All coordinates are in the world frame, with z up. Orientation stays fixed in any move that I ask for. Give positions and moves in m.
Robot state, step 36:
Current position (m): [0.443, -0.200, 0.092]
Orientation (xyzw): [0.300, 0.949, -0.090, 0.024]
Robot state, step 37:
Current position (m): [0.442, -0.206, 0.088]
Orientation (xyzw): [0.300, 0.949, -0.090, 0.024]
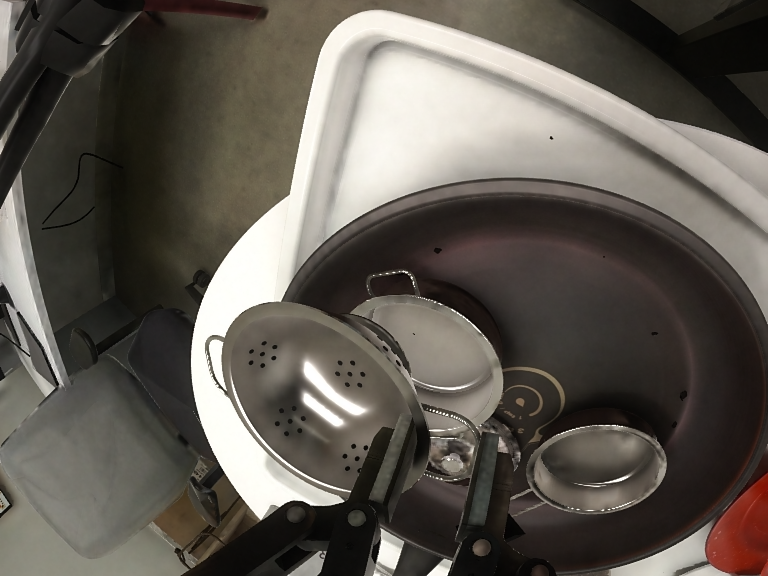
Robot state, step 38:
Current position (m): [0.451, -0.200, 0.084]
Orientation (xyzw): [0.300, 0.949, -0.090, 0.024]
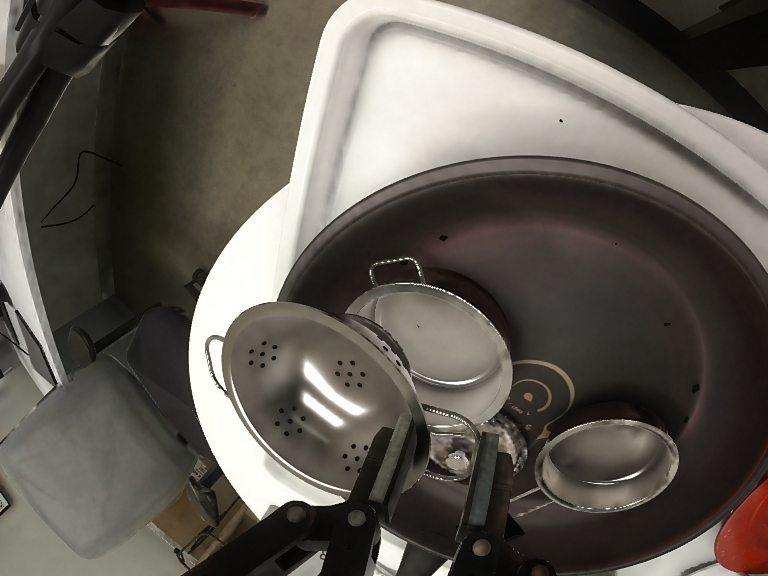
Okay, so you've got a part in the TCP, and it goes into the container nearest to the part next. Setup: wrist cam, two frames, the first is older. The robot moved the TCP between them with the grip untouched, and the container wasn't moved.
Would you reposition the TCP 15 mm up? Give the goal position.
[0.451, -0.200, 0.099]

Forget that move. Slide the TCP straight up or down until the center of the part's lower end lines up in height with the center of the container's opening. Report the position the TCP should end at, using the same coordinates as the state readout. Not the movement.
[0.451, -0.200, 0.055]

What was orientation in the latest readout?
[0.300, 0.949, -0.090, 0.024]
